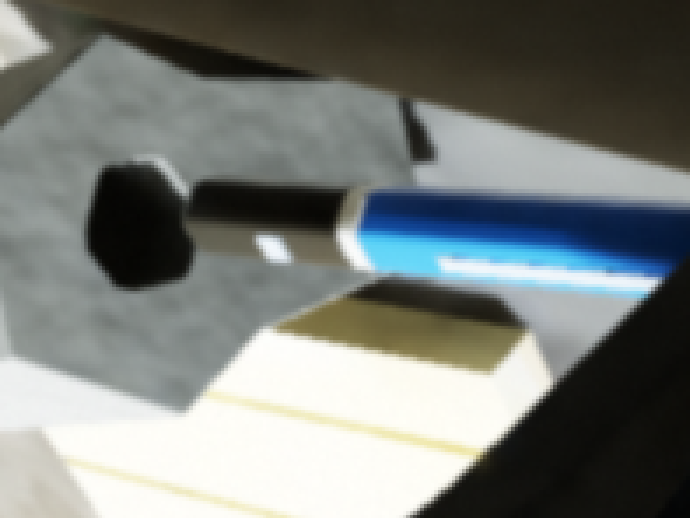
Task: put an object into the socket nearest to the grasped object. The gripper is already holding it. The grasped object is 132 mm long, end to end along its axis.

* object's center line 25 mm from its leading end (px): [384, 227]
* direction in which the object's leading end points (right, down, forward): [-0.73, -0.03, 0.68]
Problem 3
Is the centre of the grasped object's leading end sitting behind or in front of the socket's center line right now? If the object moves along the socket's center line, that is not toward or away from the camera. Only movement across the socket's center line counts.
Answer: behind
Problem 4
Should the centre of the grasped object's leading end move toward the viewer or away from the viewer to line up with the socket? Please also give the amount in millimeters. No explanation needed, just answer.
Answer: 1.6 mm toward
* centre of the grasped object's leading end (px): [205, 213]
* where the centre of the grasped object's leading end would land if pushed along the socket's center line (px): [158, 223]
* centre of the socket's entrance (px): [143, 224]
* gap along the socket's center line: 9.2 mm
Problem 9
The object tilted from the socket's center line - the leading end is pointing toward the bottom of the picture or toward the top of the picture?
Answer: up
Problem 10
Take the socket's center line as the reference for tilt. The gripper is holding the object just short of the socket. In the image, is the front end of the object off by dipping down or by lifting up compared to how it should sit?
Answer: up
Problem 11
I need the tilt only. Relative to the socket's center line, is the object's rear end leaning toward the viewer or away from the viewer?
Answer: away
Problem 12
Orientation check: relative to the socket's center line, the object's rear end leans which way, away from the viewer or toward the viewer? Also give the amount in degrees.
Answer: 6° away
